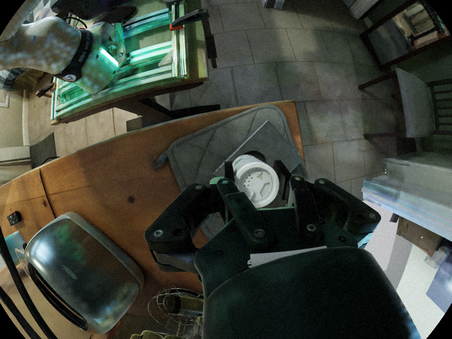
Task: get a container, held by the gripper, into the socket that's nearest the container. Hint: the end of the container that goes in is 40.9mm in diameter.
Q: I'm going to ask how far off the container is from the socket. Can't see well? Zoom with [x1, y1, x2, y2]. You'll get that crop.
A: [200, 110, 300, 210]
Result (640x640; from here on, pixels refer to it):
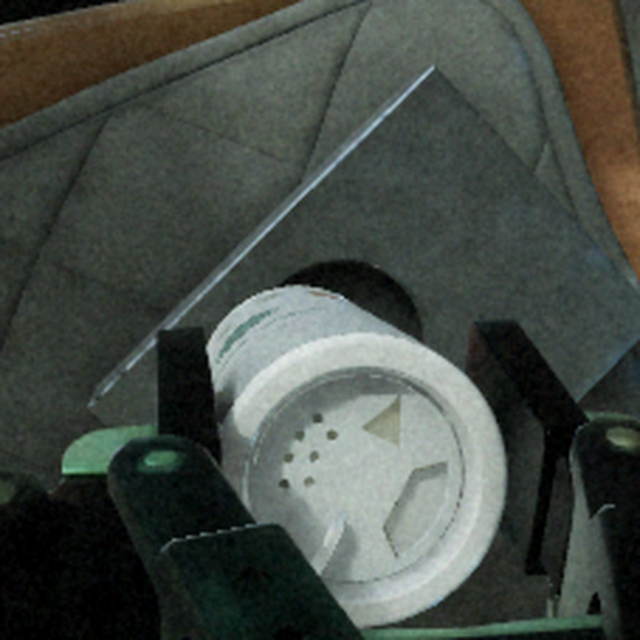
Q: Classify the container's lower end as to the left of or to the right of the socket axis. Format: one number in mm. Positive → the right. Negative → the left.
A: -14
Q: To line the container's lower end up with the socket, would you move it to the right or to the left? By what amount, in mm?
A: right, 14 mm
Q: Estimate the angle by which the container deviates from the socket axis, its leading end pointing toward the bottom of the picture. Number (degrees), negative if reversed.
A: -1.0
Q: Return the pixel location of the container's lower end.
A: (296, 383)
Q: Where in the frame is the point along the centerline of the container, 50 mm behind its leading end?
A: (326, 433)
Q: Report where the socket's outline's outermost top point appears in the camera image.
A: (344, 259)
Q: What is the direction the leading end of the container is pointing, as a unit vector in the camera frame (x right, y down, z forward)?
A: [0.01, -0.17, 0.99]
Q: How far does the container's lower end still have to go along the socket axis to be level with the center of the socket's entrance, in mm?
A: Can't tell exactly when looking along the axis: roughly 14 to 42 mm. A look from the side would help.
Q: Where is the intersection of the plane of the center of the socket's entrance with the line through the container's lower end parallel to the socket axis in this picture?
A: (284, 364)
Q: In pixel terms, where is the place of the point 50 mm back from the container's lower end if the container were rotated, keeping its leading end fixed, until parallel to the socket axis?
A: (326, 428)
